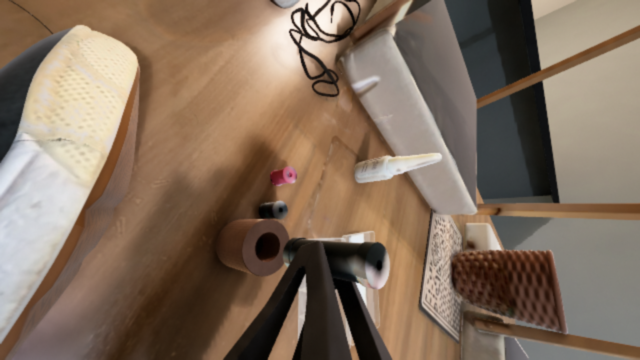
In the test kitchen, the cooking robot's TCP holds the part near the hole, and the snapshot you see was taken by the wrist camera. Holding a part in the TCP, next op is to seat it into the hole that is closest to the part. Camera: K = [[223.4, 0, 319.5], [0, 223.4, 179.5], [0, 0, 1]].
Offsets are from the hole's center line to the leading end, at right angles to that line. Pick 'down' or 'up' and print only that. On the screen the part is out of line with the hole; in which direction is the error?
down
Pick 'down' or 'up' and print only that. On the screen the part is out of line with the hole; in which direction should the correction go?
up
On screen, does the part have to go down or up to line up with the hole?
Up
